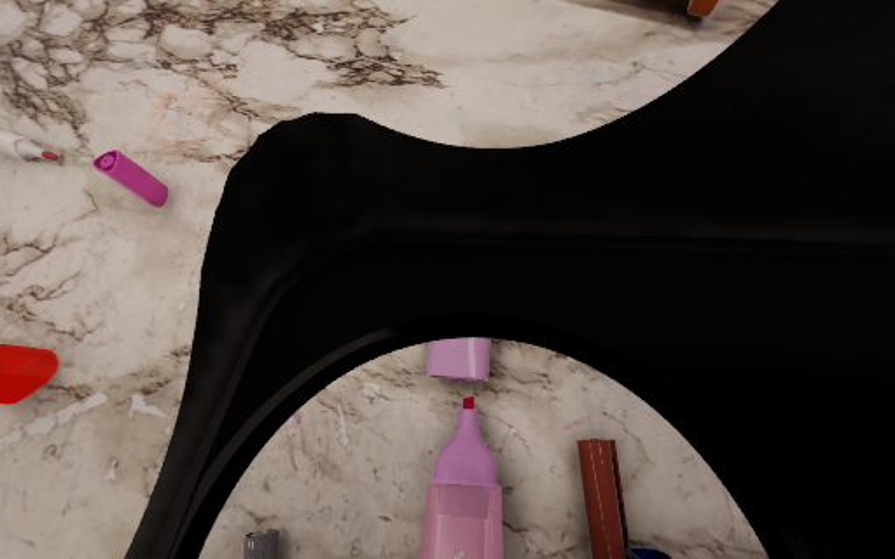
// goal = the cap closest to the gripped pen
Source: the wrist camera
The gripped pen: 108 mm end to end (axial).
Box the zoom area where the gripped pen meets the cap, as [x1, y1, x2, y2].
[390, 310, 570, 490]
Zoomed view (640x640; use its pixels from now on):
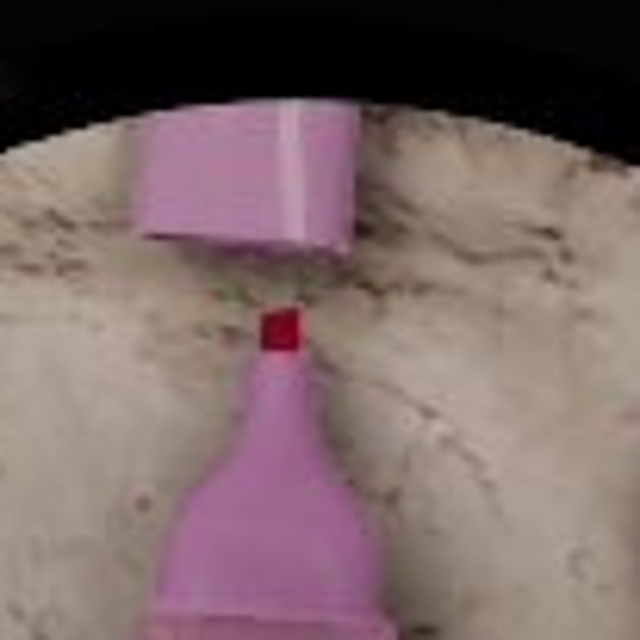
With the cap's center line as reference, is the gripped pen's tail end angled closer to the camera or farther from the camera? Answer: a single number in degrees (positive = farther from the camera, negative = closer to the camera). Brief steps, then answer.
If it were straight, the gripped pen would be seen about 90° from end-on
It's seen about 73° from end-on
Its tail end leans 90 - 73 = 17° closer to the camera, so its leading end points farther from the camera
So: -17
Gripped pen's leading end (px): (281, 306)
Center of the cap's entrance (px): (239, 242)
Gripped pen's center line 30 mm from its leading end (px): (266, 612)
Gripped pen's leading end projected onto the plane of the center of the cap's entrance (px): (285, 247)
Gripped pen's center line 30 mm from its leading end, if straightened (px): (262, 609)
